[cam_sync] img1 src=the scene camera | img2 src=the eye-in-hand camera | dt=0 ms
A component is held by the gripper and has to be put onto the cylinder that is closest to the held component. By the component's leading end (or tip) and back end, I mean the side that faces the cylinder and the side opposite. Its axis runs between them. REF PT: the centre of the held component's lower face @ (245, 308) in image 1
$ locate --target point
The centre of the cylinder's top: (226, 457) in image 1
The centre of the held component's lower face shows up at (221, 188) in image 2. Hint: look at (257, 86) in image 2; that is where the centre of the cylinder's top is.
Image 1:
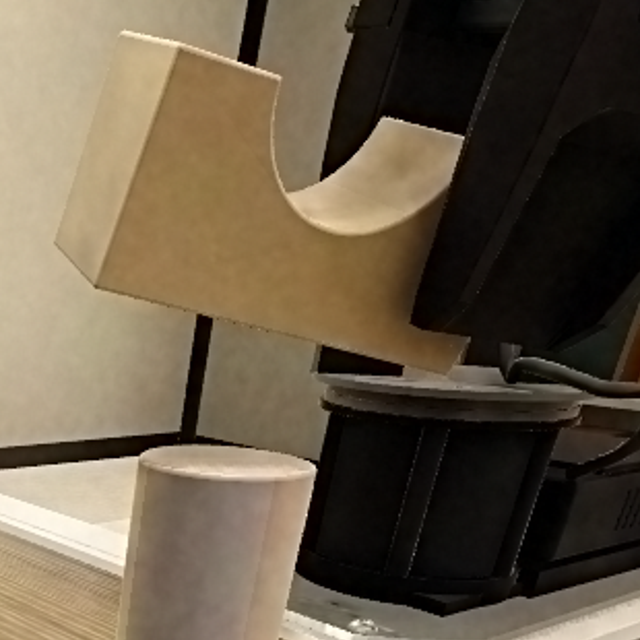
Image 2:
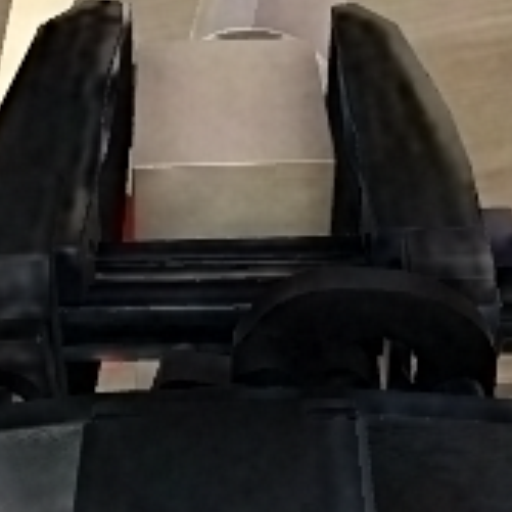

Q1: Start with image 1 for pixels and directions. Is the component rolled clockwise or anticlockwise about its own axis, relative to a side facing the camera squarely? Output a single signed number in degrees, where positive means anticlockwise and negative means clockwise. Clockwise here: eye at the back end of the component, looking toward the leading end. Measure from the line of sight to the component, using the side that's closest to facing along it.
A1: 27
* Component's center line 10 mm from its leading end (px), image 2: (223, 231)
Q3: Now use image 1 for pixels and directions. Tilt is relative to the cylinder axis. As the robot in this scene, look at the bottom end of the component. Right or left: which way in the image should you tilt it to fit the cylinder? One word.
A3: right
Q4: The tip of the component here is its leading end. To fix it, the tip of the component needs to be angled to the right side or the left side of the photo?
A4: It needs to be angled to the right side.
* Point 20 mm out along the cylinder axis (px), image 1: (248, 331)
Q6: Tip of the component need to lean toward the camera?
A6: Yes
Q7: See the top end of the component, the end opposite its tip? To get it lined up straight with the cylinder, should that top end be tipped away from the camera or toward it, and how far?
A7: Away from the camera, 7 degrees.
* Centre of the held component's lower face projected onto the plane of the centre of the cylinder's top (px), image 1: (219, 454)
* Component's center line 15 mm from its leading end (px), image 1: (290, 206)
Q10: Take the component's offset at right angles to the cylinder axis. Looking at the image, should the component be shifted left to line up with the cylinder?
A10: No
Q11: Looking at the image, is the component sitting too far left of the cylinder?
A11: Yes
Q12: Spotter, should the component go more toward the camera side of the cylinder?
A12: Yes
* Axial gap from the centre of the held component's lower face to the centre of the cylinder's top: 23 mm
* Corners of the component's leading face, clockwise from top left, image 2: (136, 40), (314, 37), (295, 316), (137, 323)
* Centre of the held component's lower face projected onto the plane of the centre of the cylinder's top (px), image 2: (243, 84)
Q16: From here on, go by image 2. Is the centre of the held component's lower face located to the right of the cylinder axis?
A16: No
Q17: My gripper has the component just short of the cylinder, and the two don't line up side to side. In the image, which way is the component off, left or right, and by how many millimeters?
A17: Left, 3 mm
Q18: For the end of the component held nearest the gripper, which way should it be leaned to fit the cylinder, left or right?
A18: left
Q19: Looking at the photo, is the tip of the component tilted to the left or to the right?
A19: To the left.
